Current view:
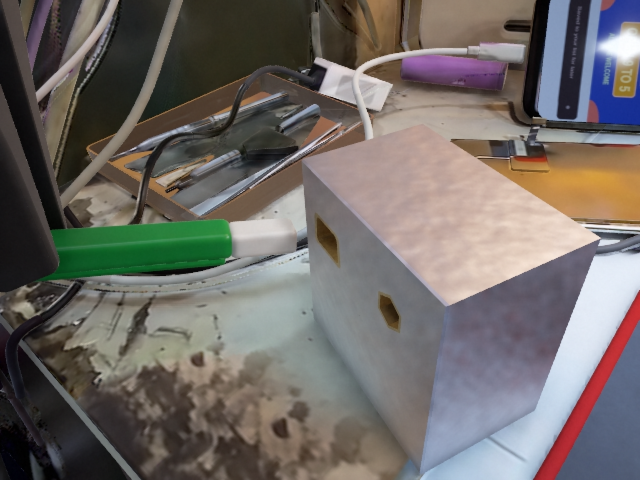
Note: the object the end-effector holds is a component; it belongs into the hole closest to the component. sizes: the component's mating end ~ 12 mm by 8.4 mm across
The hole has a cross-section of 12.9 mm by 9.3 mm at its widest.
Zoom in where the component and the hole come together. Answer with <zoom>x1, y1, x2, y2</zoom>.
<zoom>90, 60, 390, 360</zoom>
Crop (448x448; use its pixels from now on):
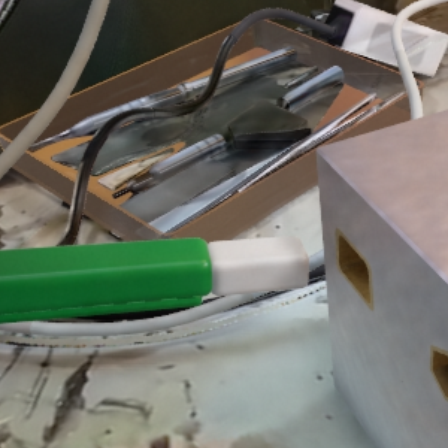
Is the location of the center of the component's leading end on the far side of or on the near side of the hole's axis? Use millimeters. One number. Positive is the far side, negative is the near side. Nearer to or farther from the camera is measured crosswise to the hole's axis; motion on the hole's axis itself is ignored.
-3.4
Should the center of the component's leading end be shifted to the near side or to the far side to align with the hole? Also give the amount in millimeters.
far side, 3.4 mm
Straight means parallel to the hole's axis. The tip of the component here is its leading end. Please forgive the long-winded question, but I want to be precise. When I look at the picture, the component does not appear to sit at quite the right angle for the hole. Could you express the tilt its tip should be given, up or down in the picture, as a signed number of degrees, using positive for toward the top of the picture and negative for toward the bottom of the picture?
+14°
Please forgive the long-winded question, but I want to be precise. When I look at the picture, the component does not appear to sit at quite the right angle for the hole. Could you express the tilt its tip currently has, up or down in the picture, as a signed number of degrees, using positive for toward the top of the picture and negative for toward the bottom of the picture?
-14°
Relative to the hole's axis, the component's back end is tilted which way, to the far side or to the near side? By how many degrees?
far side, 5°
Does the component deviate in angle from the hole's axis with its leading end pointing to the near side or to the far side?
near side
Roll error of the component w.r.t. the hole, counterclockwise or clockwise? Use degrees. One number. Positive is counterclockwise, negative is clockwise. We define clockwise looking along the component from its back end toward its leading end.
8
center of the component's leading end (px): [304, 261]
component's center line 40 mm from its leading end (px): [73, 279]
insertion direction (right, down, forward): [0.89, -0.32, 0.33]
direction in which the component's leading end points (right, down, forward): [0.97, -0.08, 0.25]
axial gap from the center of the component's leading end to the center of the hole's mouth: 9.7 mm
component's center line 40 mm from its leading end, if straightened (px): [84, 337]
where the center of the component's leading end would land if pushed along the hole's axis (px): [352, 245]
